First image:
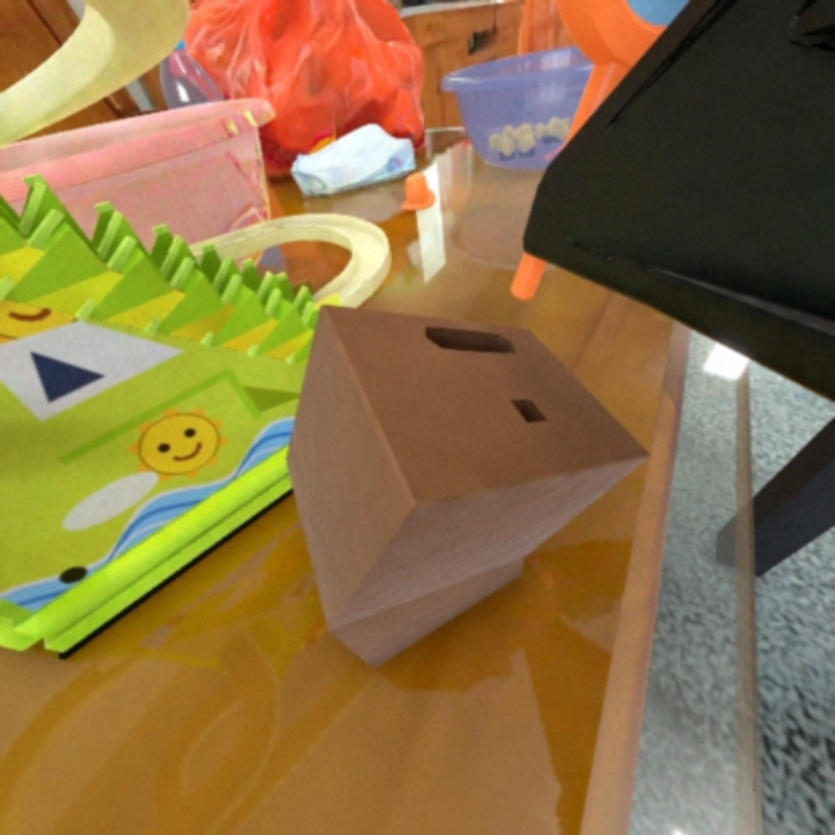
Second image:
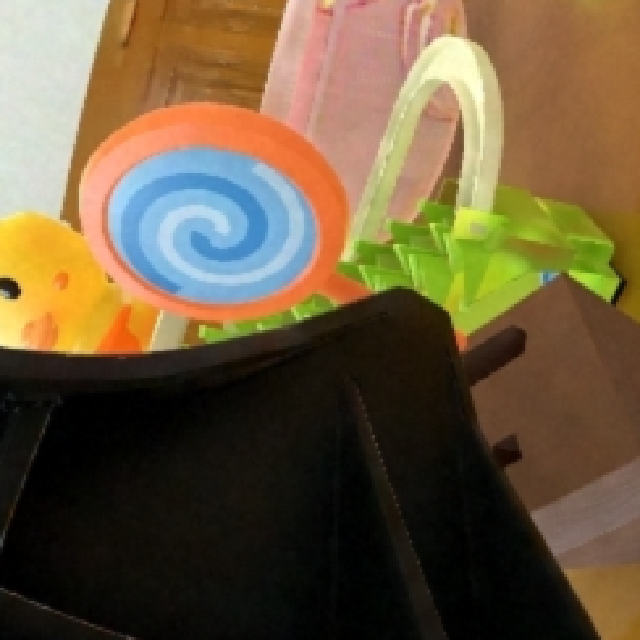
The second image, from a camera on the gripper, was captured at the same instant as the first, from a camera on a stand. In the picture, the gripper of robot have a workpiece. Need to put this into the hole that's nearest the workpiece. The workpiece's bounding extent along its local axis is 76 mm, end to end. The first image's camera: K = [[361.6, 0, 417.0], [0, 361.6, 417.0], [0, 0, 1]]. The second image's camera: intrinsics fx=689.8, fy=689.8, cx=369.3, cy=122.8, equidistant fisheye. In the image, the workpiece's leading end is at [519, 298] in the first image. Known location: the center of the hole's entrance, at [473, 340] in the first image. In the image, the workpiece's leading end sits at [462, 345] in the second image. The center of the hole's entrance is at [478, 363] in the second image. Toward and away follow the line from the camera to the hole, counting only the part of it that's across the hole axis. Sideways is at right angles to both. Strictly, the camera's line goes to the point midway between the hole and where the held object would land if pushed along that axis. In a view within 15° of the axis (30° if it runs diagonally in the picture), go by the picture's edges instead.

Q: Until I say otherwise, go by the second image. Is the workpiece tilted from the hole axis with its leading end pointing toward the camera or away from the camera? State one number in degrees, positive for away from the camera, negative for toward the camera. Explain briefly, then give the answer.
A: Leading end at [462, 345]
50 mm back along its center line: [234, 235]
If it were straight, that would be at [256, 248]
The difference has a component of 29.4 px away from the camera
At about 3.31 px/mm, that's 29.4 / 3.31 = 8.9 mm
Its tail end leans asin(8.9 / 50) = 10° that way, so its leading end points toward the camera
=> -10
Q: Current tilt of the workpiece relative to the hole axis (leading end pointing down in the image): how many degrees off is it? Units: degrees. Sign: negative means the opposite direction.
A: 0
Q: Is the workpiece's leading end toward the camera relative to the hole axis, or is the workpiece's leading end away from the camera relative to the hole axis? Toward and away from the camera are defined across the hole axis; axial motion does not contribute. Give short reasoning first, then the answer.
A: The second image: leading end at [462, 345], hole at [478, 363]
The first image: leading end at [519, 298], hole at [473, 340]
Let g be the gap along the axis, d the offset away from the second image's camera, and s the offset downward in the second image
s ≈ -1.9 mm
In the second image it looks 4.3 mm out along the axis: 0.62 g + 0.78 d + 0.01 s = 4.3
In the first image it looks 11.3 mm out along the axis: 0.91 g + 0.02 d - 0.41 s = 11.3
Solving: g = 11.6 mm, d = -3.7 mm
=> toward
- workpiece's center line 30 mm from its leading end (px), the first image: [597, 99]
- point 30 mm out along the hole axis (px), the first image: [559, 187]
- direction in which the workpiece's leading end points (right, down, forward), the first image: [-0.21, 0.77, 0.60]
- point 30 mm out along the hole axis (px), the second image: [381, 320]
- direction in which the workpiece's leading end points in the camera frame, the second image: [0.77, 0.49, 0.40]
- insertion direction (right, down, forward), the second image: [0.68, 0.48, 0.55]
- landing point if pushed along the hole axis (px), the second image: [495, 360]
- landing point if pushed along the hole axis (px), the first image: [490, 346]
